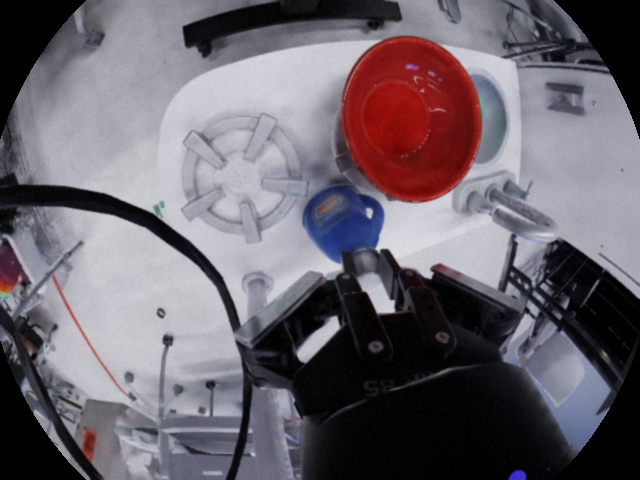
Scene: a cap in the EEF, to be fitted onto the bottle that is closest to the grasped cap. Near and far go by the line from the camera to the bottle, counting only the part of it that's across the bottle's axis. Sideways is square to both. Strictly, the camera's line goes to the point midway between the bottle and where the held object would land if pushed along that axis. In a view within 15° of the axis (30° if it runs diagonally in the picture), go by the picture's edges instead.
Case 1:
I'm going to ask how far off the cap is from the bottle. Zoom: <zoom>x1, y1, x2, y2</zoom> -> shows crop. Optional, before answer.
<zoom>310, 210, 410, 310</zoom>
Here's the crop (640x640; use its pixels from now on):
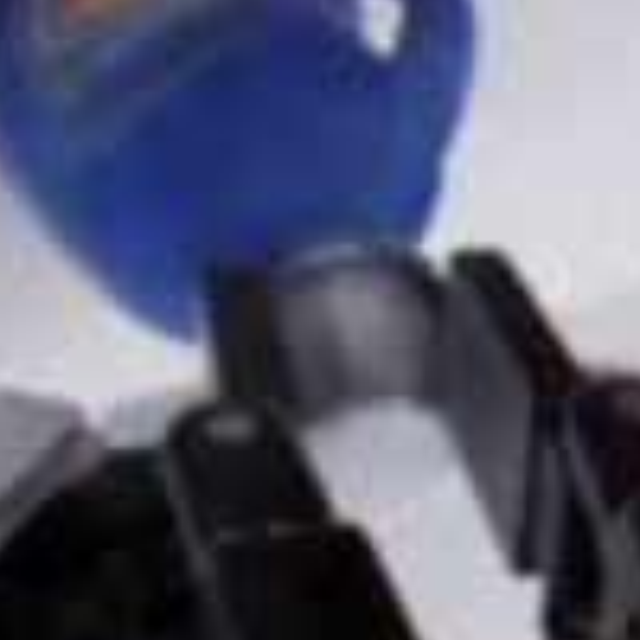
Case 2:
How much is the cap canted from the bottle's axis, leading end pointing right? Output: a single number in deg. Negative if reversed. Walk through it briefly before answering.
Leading end at (341, 312)
20 mm back along its center line: (364, 432)
If it were straight, that would be at (406, 407)
The difference has a component of 48.7 px left
At about 9.01 px/mm, that's 48.7 / 9.01 = 5.4 mm
Its back end leans asin(5.4 / 20) = 16° that way, so its leading end points right
Answer: 16
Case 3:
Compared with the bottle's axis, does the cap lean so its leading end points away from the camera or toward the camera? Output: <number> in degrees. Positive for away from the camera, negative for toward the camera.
-1
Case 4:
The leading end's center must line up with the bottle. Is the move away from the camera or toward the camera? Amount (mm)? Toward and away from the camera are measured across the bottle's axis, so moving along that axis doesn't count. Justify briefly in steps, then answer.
Leading end at (341, 312), bottle at (305, 250)
Gap along the axis ≈ 11.4 mm
Pushed straight on, it lands at (308, 265)
Its miss has a component of 13.9 px away from the camera
Scale that way ≈ 6.25 px/mm
Offset = 13.9 / 6.25 = 2.2 mm
Answer: toward, 2.2 mm
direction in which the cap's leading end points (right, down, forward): [0.01, -0.61, 0.79]
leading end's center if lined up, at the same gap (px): (338, 297)
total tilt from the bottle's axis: 16°
